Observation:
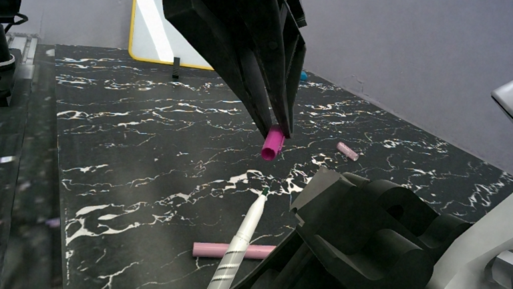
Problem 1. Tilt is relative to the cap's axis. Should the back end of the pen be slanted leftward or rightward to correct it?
It should be slanted rightward.
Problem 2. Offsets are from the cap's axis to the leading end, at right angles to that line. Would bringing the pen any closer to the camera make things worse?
No
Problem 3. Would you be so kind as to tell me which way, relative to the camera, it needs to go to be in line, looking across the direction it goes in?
Toward the camera
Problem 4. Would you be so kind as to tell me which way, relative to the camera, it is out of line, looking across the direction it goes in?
Away from the camera
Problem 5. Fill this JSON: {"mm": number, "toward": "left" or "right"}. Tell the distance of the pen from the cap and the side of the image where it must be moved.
{"mm": 6.6, "toward": "left"}
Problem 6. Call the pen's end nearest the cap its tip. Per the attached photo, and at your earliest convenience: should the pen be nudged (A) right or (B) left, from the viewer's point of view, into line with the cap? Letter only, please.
B
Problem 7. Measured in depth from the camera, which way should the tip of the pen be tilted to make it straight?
Away from the camera
